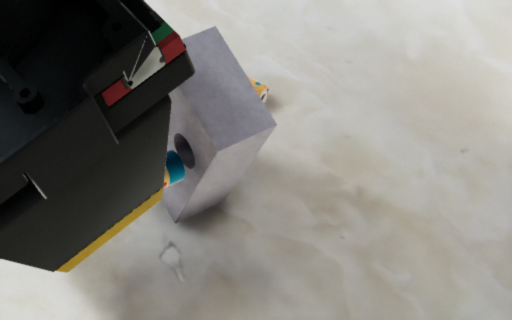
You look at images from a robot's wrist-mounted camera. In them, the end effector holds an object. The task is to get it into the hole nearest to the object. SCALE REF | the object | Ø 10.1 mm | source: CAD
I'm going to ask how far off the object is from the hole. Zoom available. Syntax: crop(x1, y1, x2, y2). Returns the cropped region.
crop(130, 100, 240, 210)
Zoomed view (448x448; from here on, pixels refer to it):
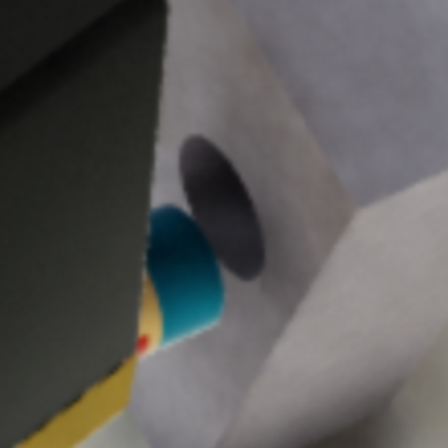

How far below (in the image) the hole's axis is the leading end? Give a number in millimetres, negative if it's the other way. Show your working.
Leading end at (196, 262), hole at (221, 208)
Gap along the axis ≈ 4.2 mm
Pushed straight in, it lands at (242, 241)
Its miss has a component of 38.7 px toward the bottom of the picture
Scale that way ≈ 13.05 px/mm
Offset = 38.7 / 13.05 = 3.0 mm
Final answer: +3.0

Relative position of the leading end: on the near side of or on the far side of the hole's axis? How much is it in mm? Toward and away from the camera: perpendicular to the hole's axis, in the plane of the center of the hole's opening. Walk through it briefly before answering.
Leading end at (196, 262), hole at (221, 208)
Gap along the axis ≈ 4.2 mm
Pushed straight in, it lands at (242, 241)
Its miss has a component of 5.5 px to the near side
Scale that way ≈ 4.98 px/mm
Offset = 5.5 / 4.98 = 1.1 mm
Final answer: 1.1 mm to the near side

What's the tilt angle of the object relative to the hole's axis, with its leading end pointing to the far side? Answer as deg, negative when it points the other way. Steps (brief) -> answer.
Leading end at (196, 262)
10 mm back along its center line: (83, 308)
If it were straight, that would be at (83, 313)
The difference has a component of 2.1 px to the near side
At about 4.61 px/mm, that's 2.1 / 4.61 = 0.5 mm
Its rear end leans asin(0.5 / 10) = 3° that way, so its leading end points to the far side
Final answer: +3

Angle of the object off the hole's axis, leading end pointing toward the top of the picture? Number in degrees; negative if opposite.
-2

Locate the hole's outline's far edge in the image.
(194, 220)

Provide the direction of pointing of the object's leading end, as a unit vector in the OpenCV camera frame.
[0.81, -0.34, 0.48]
